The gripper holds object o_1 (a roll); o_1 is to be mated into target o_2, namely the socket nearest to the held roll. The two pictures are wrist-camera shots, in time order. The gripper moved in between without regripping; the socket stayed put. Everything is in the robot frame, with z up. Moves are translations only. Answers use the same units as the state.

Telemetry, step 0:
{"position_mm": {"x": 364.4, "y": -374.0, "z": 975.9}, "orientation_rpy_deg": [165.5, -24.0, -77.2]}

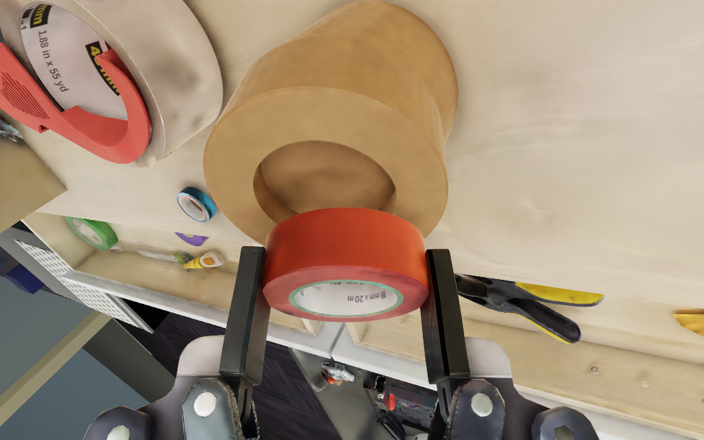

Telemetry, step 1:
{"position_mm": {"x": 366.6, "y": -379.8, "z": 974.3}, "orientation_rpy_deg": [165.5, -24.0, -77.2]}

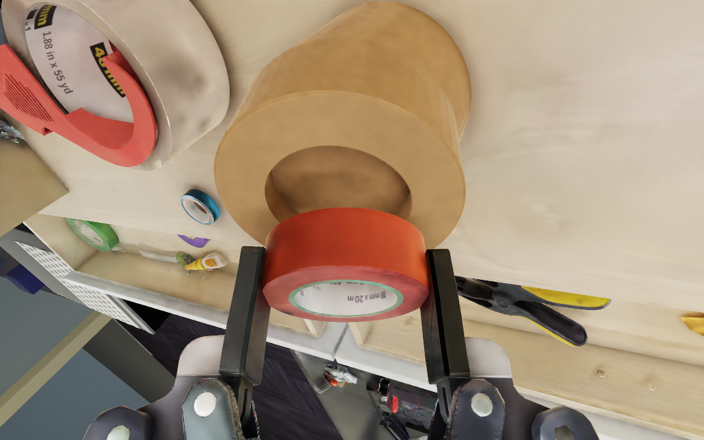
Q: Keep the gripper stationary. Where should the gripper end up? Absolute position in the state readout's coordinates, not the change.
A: {"x": 366.6, "y": -379.8, "z": 974.3}
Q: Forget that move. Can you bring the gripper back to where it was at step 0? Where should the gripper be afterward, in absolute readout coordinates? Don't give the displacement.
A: {"x": 364.4, "y": -374.0, "z": 975.9}
